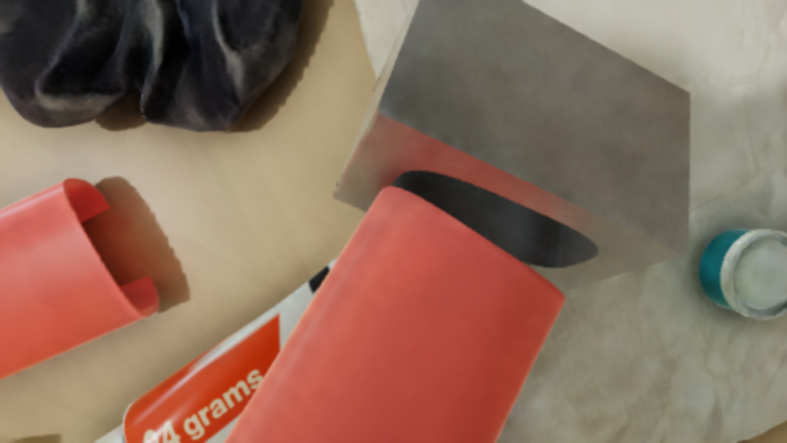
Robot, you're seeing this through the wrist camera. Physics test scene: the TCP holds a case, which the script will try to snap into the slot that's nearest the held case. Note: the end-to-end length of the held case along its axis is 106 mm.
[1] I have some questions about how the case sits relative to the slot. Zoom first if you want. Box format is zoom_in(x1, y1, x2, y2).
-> zoom_in(330, 23, 750, 443)
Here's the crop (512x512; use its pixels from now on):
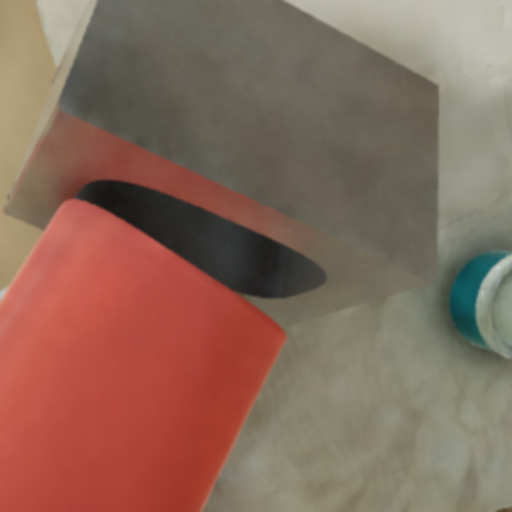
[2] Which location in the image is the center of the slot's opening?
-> [197, 244]
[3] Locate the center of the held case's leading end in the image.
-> [169, 273]
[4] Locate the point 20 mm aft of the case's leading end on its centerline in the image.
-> [110, 380]
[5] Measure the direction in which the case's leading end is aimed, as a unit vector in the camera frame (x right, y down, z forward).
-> [0.51, -0.79, 0.34]
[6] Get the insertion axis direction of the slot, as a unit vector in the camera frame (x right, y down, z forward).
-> [0.28, -0.86, 0.42]
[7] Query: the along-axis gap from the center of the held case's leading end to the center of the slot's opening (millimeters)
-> 5.5
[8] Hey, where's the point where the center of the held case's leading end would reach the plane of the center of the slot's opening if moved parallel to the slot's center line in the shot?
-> [176, 244]
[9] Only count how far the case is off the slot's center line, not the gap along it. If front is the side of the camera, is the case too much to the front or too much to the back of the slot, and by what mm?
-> Too much to the back, 1.8 mm.
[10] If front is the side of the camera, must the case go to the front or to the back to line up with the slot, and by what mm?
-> To the front, 1.8 mm.
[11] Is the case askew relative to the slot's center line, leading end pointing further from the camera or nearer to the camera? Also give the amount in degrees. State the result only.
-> 1° nearer
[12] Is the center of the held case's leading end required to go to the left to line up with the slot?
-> No
